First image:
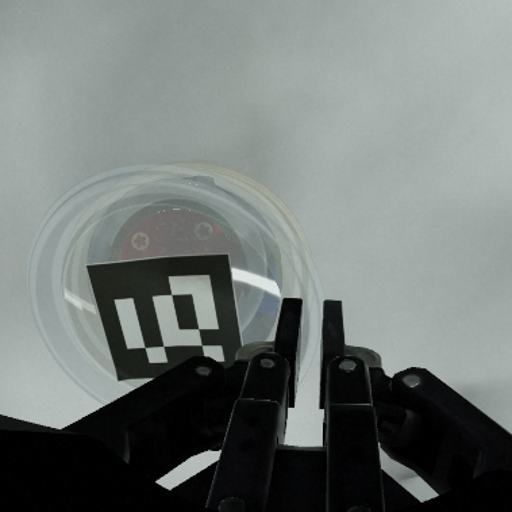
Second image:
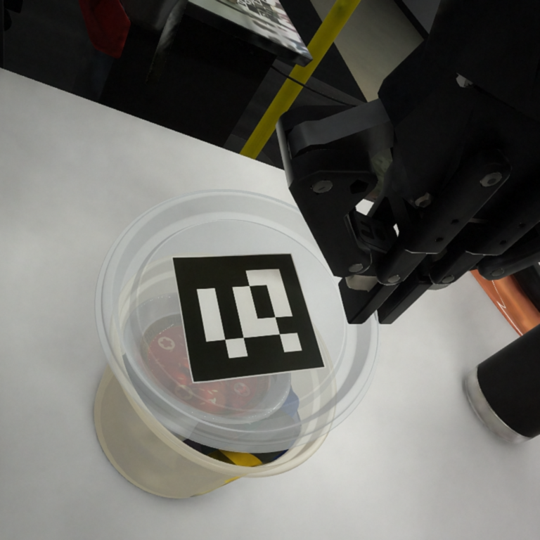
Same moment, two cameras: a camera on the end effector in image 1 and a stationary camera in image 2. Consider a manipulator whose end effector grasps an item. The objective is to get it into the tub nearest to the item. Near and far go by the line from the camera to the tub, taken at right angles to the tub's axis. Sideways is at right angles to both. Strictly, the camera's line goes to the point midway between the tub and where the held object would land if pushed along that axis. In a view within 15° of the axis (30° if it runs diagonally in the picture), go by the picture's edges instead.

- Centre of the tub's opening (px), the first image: (189, 293)
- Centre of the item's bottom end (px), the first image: (171, 307)
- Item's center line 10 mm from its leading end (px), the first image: (165, 321)
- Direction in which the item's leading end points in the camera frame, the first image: [0.09, -0.39, 0.92]
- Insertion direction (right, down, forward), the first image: [-0.20, -0.24, 0.95]
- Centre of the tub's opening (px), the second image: (236, 347)
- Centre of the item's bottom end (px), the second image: (244, 309)
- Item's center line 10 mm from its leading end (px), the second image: (250, 298)
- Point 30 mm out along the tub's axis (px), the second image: (269, 311)
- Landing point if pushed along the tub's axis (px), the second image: (219, 338)
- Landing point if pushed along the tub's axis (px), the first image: (169, 286)
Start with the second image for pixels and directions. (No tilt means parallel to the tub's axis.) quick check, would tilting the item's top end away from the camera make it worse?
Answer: no
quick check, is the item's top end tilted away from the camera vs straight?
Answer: no
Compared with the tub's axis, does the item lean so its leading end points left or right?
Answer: Right
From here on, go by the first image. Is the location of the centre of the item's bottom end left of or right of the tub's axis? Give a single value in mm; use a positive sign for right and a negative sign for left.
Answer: -8
